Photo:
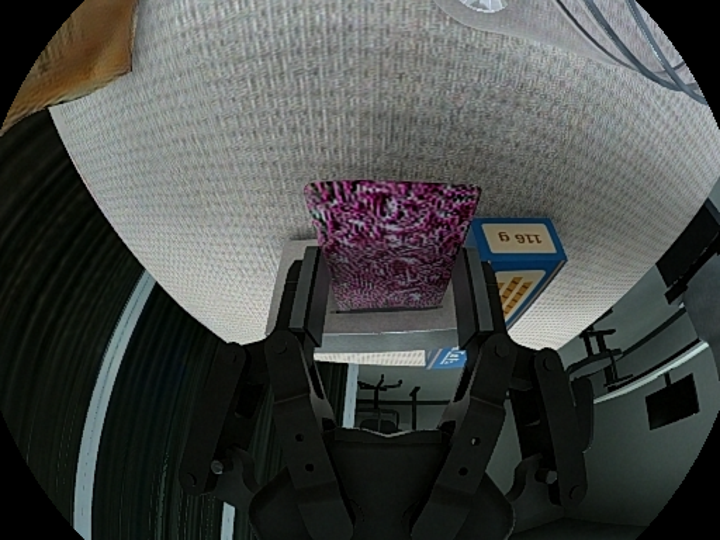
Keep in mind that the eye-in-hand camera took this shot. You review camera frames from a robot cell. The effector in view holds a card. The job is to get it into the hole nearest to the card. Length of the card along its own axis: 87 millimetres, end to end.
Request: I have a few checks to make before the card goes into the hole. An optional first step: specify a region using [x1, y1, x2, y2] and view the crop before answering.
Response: [310, 100, 550, 340]
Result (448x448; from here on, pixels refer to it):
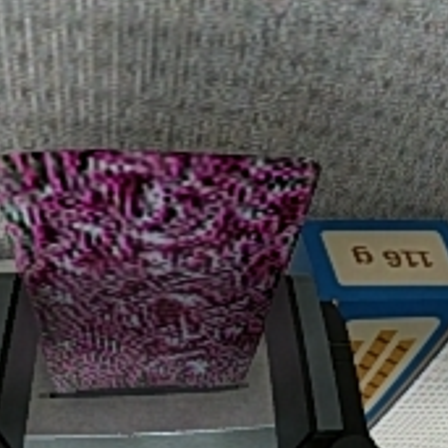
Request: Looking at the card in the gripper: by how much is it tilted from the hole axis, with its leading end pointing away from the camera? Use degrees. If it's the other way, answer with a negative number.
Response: 4.0
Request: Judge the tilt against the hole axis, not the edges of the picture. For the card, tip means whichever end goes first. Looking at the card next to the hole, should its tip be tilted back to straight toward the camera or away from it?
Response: Its tip should be tilted back toward the camera.
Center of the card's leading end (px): (150, 387)
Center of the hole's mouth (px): (144, 390)
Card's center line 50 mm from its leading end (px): (154, 288)
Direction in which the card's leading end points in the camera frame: [0.08, 0.55, 0.83]
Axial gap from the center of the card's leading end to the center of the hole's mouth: 2.0 mm
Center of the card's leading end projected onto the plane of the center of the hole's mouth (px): (150, 391)
